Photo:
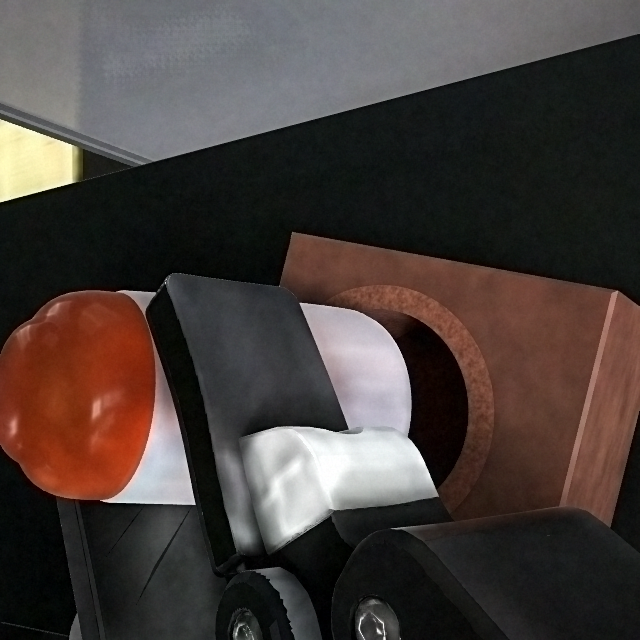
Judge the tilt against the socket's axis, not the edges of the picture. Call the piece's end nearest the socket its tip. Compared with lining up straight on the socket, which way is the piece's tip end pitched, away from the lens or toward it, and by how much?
Toward the lens, 18°
